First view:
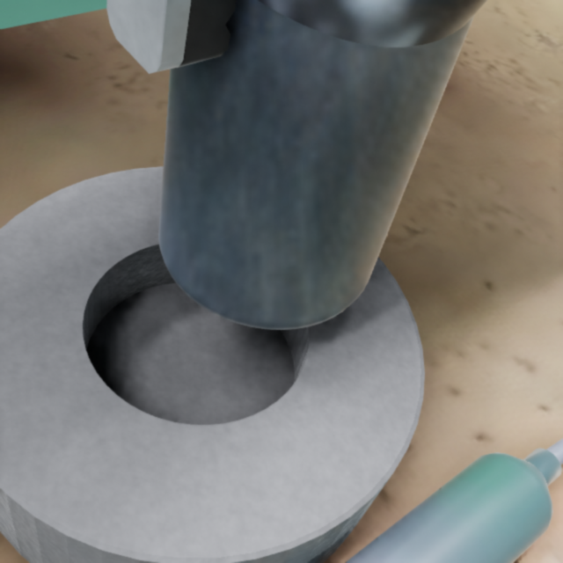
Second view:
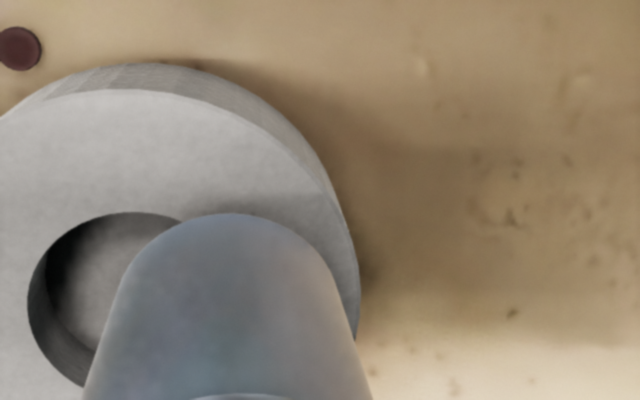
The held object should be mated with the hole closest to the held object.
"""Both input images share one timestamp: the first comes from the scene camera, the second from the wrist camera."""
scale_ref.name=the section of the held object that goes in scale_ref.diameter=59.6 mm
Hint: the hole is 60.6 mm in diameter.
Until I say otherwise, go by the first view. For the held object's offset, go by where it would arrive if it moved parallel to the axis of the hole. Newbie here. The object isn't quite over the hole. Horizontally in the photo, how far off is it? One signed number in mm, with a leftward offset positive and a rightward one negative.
-13.5 mm
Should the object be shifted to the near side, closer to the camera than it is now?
Yes
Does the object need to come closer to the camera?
Yes.
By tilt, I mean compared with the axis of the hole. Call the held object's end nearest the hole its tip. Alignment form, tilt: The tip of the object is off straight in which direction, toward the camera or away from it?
The tip is off straight by 2.0° toward the camera.
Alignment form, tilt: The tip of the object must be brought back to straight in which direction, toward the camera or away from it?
The tip must be brought back 2.0° away from the camera.
